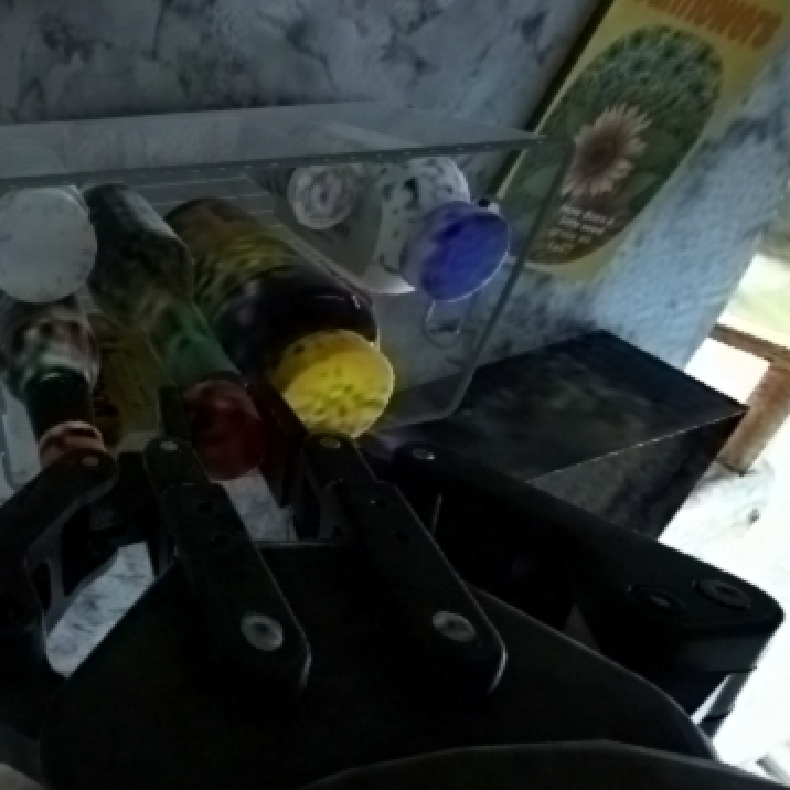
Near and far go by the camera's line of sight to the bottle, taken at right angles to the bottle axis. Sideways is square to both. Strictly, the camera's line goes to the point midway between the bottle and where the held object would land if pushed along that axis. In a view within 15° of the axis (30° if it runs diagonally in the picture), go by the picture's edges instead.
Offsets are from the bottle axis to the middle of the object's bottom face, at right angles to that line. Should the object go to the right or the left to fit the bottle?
It should go to the right.
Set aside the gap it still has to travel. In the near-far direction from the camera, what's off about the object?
It's too near the camera.
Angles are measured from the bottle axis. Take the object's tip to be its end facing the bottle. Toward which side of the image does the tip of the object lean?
Right
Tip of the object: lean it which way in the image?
Left
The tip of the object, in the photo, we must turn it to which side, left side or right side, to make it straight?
left
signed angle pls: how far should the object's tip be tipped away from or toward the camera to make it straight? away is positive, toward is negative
-13.9°
